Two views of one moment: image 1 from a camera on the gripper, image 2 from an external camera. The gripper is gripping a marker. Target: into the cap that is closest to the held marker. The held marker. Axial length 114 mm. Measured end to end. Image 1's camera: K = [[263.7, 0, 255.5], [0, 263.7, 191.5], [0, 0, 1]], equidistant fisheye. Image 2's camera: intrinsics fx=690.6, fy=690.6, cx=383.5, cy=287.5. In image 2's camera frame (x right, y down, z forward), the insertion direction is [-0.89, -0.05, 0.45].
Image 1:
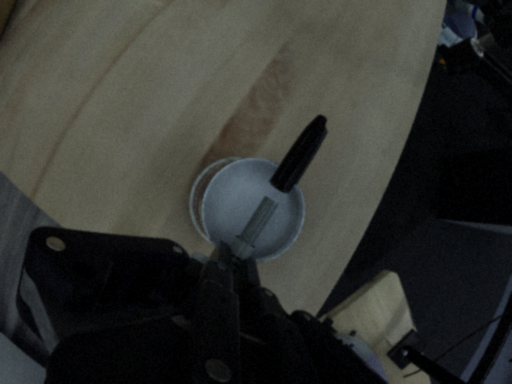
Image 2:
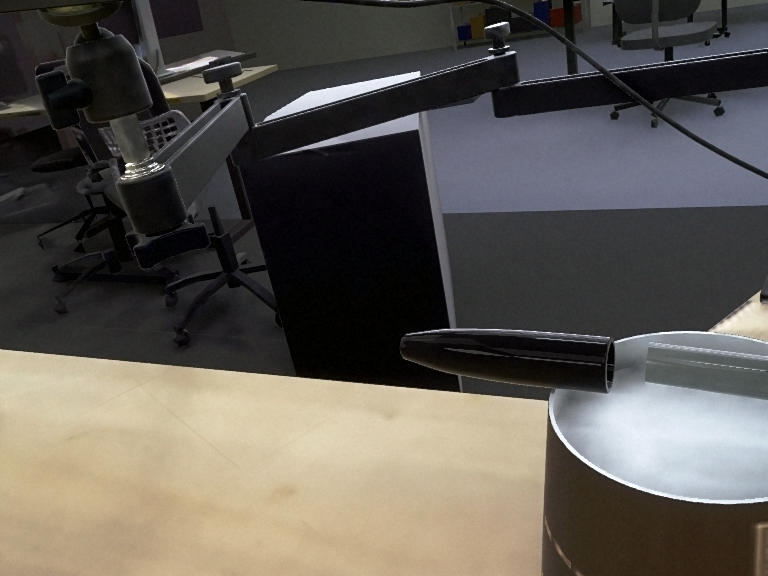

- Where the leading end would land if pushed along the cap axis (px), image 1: (279,188)
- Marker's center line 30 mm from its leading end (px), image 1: (242,246)
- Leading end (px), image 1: (271,200)
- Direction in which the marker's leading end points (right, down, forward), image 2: [-0.91, -0.10, 0.41]
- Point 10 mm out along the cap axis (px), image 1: (268,203)
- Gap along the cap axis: 0.8 cm
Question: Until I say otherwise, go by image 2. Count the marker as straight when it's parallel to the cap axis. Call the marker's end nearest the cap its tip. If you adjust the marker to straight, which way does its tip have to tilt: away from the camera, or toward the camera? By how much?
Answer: Away from the camera, 3 degrees
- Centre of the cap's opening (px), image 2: (610,365)
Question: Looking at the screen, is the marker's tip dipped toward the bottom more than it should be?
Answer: No
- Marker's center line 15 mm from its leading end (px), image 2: (724,372)
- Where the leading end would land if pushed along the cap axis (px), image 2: (610,358)
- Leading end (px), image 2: (647,361)
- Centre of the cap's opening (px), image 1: (278,188)
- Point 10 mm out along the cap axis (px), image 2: (658,369)
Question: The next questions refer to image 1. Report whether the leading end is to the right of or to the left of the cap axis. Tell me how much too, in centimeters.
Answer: Right, 0.1 cm
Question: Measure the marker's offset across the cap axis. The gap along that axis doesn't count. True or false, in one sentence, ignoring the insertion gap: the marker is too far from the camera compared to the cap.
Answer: False, it is not too far from the camera.
